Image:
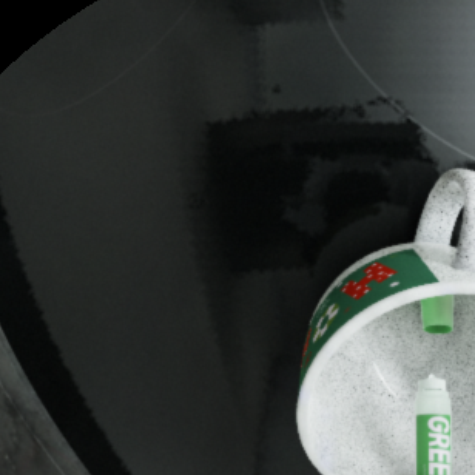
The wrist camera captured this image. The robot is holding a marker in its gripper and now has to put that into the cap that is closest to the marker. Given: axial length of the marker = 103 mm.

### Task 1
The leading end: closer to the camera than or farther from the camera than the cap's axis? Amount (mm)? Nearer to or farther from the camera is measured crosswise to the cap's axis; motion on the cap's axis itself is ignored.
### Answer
Can't tell exactly from this view: somewhere between 7.0 mm closer and 4.0 mm farther. A closer look or another angle would help.

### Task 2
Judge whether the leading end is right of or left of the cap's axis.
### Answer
left

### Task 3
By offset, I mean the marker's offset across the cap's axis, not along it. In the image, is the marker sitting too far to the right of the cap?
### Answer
No
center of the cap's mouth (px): [438, 329]
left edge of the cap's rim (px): [424, 329]
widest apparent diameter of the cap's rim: 28 px
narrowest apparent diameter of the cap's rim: 9 px
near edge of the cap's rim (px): [438, 324]
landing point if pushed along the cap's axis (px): [430, 326]
